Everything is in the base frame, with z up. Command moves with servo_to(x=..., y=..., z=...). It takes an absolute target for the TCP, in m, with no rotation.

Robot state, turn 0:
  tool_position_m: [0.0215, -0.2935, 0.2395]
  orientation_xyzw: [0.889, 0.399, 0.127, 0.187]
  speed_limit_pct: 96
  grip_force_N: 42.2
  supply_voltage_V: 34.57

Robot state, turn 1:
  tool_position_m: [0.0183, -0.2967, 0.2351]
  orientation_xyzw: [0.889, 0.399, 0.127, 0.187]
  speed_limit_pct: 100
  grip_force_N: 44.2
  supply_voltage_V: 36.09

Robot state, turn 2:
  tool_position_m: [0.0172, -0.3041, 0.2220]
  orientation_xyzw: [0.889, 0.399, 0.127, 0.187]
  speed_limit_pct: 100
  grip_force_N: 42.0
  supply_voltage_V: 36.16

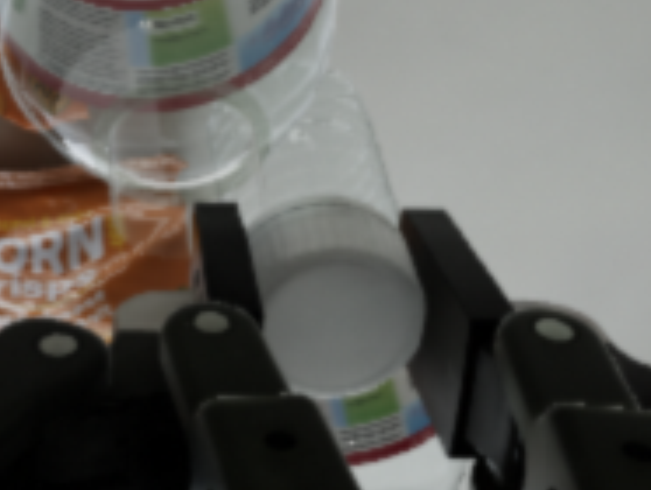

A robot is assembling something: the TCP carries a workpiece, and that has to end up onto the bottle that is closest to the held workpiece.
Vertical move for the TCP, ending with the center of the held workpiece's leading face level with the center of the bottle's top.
servo_to(x=0.0172, y=-0.3041, z=0.2004)
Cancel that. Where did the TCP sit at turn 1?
[0.0183, -0.2967, 0.2351]
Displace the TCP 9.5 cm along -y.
servo_to(x=0.0172, y=-0.3991, z=0.2220)
